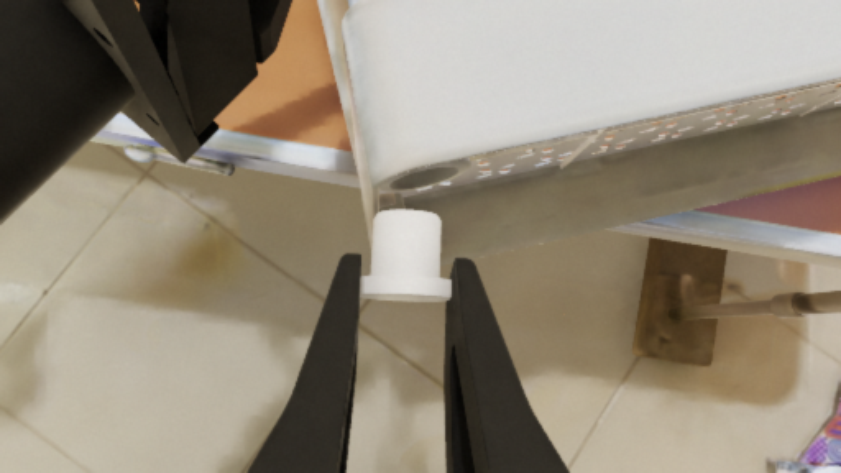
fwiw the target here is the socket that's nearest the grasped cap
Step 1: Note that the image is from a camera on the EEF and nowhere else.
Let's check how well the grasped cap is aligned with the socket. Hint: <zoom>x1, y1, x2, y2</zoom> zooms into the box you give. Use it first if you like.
<zoom>270, 100, 500, 330</zoom>
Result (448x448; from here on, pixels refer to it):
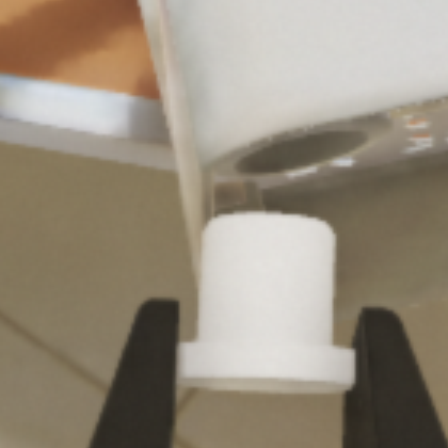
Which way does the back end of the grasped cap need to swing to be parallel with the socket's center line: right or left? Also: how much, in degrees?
15° right
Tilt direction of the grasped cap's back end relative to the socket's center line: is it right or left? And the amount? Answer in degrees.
15° left
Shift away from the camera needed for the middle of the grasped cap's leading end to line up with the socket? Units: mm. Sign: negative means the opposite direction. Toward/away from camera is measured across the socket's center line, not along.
0.4
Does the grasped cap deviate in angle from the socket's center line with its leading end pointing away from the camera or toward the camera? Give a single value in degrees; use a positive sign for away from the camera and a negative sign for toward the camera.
2
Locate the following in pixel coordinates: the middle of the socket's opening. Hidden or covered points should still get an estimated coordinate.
(301, 151)
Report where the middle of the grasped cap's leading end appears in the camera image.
(269, 224)
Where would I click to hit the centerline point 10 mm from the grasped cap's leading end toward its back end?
(265, 325)
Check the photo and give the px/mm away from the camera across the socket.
2.1
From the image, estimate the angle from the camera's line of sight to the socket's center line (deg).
78
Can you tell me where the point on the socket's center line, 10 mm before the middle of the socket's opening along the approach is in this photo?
(324, 248)
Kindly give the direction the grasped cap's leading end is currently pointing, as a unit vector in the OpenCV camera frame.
[0.04, -0.99, 0.15]
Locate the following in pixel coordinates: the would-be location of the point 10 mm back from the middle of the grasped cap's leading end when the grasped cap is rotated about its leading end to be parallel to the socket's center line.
(291, 323)
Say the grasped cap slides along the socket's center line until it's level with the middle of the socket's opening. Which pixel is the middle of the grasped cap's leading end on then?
(254, 161)
